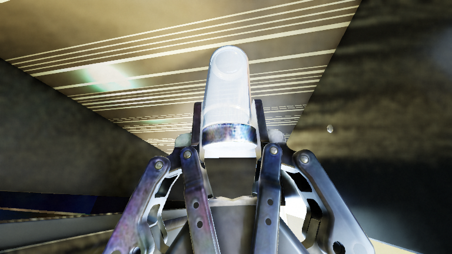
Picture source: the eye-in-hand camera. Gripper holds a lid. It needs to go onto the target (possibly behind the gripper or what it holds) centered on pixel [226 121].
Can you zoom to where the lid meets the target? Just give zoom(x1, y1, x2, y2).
zoom(170, 80, 270, 180)
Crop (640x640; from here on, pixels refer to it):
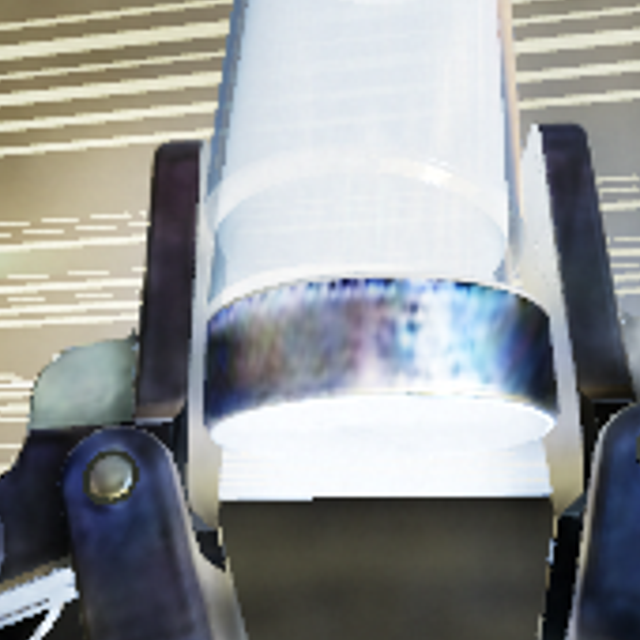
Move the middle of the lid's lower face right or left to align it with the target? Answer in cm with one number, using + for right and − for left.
-0.2
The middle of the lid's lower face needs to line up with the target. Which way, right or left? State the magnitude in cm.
0.2 cm left
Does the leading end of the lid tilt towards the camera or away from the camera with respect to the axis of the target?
towards
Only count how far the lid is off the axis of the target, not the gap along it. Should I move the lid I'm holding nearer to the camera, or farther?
I should move it nearer.
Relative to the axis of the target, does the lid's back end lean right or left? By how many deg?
4 degrees right
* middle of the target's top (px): (360, 262)
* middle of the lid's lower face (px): (376, 331)
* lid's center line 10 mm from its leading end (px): (379, 406)
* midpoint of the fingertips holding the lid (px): (369, 158)
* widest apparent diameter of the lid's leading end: 346 px
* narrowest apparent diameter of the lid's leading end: 104 px
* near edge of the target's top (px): (362, 162)
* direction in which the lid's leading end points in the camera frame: [-0.03, -0.94, 0.33]
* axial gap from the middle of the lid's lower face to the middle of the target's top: 0.9 cm
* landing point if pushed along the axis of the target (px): (378, 274)
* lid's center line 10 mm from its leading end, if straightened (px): (374, 402)
